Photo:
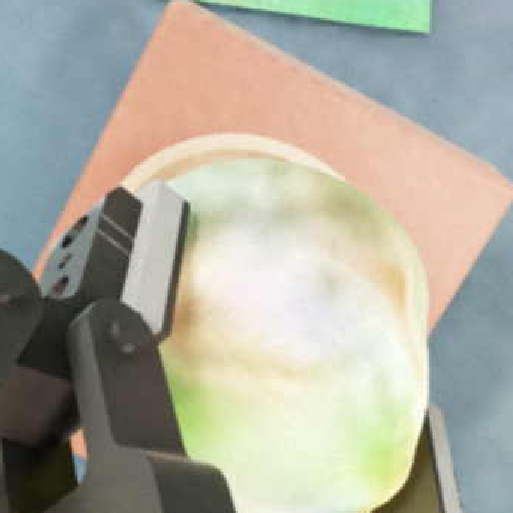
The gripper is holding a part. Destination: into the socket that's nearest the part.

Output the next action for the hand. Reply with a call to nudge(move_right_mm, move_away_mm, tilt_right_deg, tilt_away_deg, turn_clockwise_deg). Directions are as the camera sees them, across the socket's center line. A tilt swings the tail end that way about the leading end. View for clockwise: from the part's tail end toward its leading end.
nudge(-6.0, 12.4, -1, -23, 0)
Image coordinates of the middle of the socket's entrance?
[238, 281]
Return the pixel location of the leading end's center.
[266, 279]
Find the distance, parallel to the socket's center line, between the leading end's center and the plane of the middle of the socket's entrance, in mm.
34.1 mm
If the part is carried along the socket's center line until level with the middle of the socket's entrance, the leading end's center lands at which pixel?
[270, 235]
